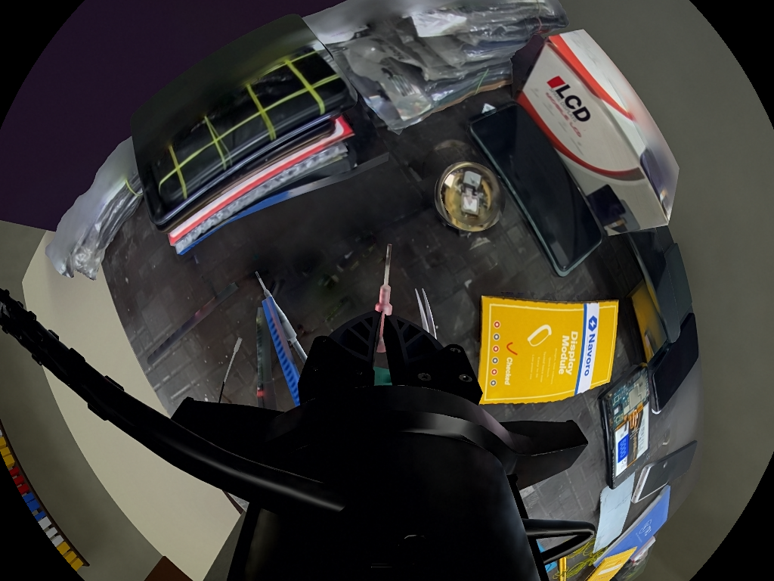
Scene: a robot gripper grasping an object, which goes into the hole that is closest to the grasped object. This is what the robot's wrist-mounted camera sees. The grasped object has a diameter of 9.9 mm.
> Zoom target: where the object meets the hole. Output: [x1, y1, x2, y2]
[300, 300, 410, 410]
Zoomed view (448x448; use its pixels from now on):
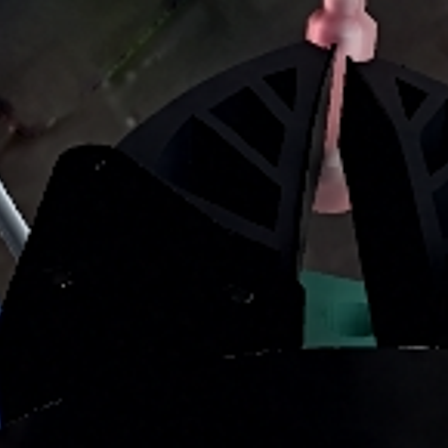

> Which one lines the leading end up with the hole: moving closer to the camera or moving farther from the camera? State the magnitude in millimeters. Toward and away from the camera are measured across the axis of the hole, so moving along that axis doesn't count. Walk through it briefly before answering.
Leading end at [326, 197], hole at [353, 319]
Gap along the axis ≈ 24.7 mm
Pushed straight in, it lands at [317, 329]
Its miss has a component of 12.5 px closer to the camera
Scale that way ≈ 3.36 px/mm
Offset = 12.5 / 3.36 = 3.7 mm
Final answer: 3.7 mm farther

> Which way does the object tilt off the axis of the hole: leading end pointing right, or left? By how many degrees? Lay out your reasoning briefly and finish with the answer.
Leading end at [326, 197]
20 mm back along its center line: [337, 78]
If it were straight, that would be at [334, 77]
The difference has a component of 3.4 px right
At about 6.79 px/mm, that's 3.4 / 6.79 = 0.5 mm
Its tail end leans asin(0.5 / 20) = 1° that way, so its leading end points left
Final answer: 1° left

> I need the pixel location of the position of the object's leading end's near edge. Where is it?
[324, 212]

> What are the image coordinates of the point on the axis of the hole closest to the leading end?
[363, 188]
